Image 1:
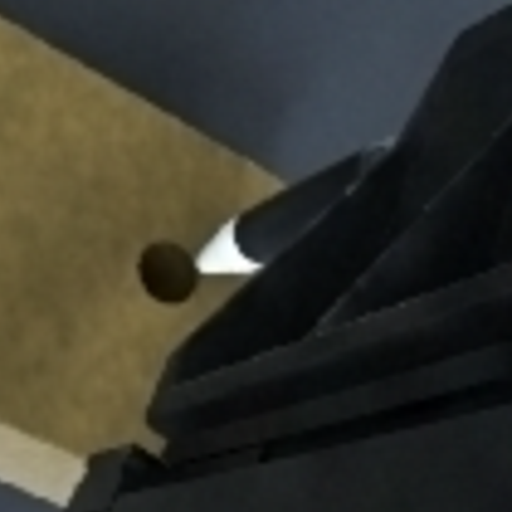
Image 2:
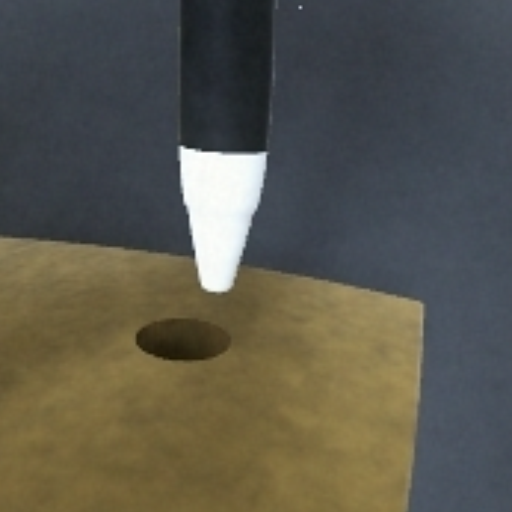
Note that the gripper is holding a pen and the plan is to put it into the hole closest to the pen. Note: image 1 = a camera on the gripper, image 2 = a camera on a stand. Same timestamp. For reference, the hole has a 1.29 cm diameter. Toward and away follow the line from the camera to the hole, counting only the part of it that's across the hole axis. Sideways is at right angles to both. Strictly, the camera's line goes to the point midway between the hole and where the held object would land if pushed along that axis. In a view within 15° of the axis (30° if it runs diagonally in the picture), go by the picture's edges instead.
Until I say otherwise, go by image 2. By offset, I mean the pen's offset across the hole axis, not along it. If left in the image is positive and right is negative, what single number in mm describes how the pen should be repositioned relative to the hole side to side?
+4.1 mm

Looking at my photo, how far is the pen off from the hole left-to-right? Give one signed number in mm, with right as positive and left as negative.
+4.1 mm

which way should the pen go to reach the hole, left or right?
left
